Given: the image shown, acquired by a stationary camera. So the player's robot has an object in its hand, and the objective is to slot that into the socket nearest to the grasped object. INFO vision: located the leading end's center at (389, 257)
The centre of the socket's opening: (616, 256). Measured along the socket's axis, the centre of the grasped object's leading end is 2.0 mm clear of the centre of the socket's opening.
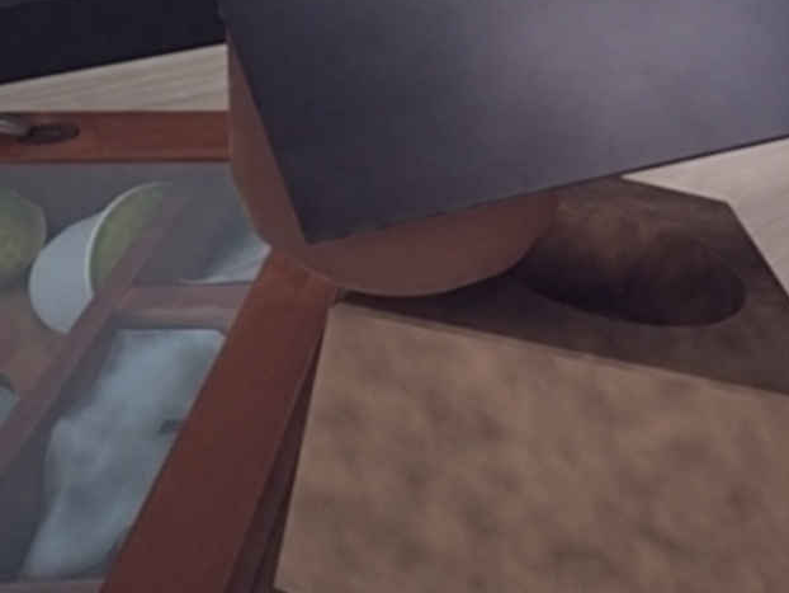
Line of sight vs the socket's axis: 70°
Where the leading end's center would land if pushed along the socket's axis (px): (387, 271)
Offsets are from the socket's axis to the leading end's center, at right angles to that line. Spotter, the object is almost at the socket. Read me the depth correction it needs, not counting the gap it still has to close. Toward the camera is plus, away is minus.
-21.5 mm
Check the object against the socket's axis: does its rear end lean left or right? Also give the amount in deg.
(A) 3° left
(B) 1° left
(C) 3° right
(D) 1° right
C
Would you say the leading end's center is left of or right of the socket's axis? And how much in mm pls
Left, 34.3 mm
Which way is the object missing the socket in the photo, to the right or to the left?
It's missing it to the left.
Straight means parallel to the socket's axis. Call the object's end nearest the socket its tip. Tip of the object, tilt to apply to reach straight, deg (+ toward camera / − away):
3°
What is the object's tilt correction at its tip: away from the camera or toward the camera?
The tip needs 3° toward the camera.
